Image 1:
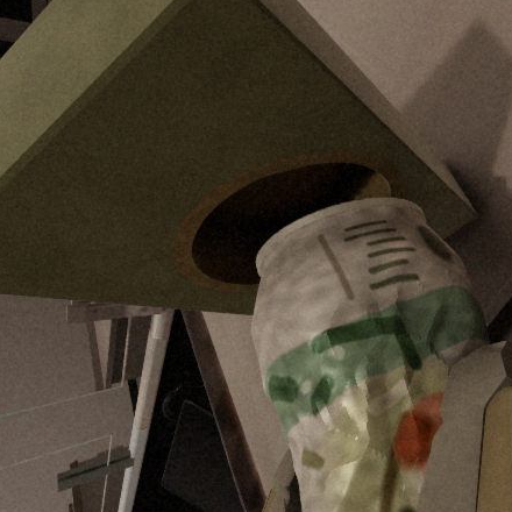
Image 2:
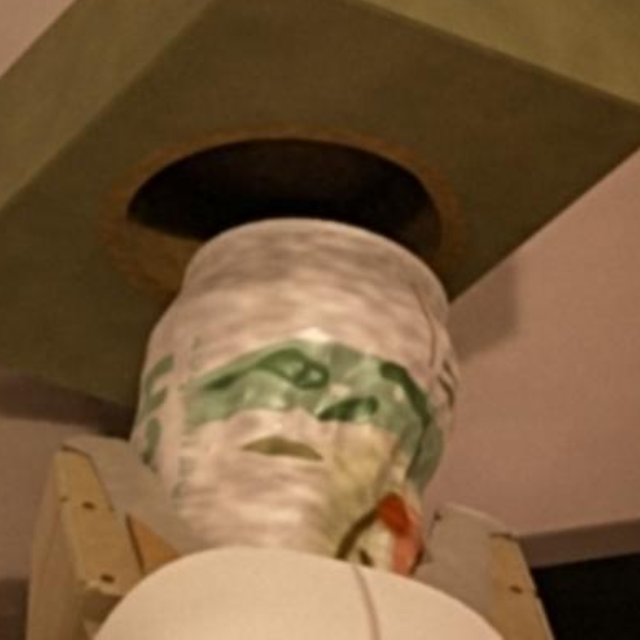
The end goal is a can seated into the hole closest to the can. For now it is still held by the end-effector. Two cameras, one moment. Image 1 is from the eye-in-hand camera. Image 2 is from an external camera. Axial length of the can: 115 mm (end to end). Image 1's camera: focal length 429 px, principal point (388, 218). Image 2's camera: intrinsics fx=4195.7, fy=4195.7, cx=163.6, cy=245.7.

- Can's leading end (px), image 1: (343, 242)
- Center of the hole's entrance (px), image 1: (300, 230)
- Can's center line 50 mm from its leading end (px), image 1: (394, 403)
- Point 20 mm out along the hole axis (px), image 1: (321, 283)
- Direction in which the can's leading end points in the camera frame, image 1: [-0.32, -0.86, 0.40]
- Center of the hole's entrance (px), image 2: (284, 229)
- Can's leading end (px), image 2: (315, 296)
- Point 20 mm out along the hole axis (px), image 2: (284, 311)
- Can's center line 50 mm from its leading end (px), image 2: (285, 499)
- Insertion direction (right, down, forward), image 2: [0.02, -0.84, 0.55]
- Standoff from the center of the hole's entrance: 11 mm
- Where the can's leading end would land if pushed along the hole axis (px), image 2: (316, 254)
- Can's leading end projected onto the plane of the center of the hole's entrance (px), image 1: (331, 216)

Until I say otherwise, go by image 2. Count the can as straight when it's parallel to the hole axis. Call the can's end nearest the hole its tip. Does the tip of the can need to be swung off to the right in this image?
No.

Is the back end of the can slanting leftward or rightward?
It slants leftward.

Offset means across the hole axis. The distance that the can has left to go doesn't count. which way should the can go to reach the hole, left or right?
left

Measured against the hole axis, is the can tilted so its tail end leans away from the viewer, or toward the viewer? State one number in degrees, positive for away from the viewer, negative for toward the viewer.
-3

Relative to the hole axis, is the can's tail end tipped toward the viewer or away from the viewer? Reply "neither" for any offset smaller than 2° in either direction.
Toward

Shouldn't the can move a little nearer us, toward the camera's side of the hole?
Yes

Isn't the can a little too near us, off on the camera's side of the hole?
No
